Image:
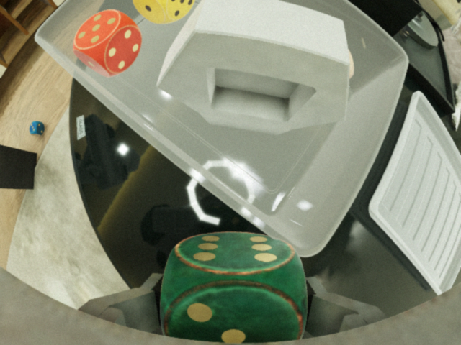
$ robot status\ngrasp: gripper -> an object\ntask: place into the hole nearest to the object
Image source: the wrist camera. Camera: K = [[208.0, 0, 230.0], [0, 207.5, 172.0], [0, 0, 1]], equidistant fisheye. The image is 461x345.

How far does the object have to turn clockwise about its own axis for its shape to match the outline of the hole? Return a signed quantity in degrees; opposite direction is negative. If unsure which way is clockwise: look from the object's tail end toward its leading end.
3

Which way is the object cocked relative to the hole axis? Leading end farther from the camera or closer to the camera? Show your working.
Leading end at [234, 247]
30 mm back along its center line: [233, 307]
If it were straight, that would be at [223, 309]
The difference has a component of 2.8 px farther from the camera
At about 1.15 px/mm, that's 2.8 / 1.15 = 2.4 mm
Its tail end leans asin(2.4 / 30) = 5° that way, so its leading end points closer to the camera
Answer: closer

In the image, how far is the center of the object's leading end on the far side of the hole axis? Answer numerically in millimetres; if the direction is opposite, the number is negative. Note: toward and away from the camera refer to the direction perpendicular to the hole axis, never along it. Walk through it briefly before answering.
Leading end at [234, 247], hole at [255, 99]
Gap along the axis ≈ 73.5 mm
Pushed straight in, it lands at [259, 75]
Its miss has a component of 24.3 px closer to the camera
Scale that way ≈ 0.94 px/mm
Offset = 24.3 / 0.94 = 25.9 mm
Answer: -25.9

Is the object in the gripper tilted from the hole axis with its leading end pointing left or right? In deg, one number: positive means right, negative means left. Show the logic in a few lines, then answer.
Leading end at [234, 247]
30 mm back along its center line: [233, 307]
If it were straight, that would be at [223, 309]
The difference has a component of 8.8 px right
At about 2.31 px/mm, that's 8.8 / 2.31 = 3.8 mm
Its tail end leans asin(3.8 / 30) = 7° that way, so its leading end points left
Answer: -7

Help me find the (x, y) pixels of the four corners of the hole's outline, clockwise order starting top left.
[205, 66], [319, 88], [286, 122], [210, 109]

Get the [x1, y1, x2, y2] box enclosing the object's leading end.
[171, 230, 297, 275]

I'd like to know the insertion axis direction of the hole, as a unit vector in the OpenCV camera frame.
[0.15, -0.98, 0.09]

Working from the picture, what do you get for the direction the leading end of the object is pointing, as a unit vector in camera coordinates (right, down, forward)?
[0.02, -1.00, 0.01]

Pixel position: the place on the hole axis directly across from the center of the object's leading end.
[235, 234]

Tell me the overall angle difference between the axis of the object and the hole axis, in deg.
9°
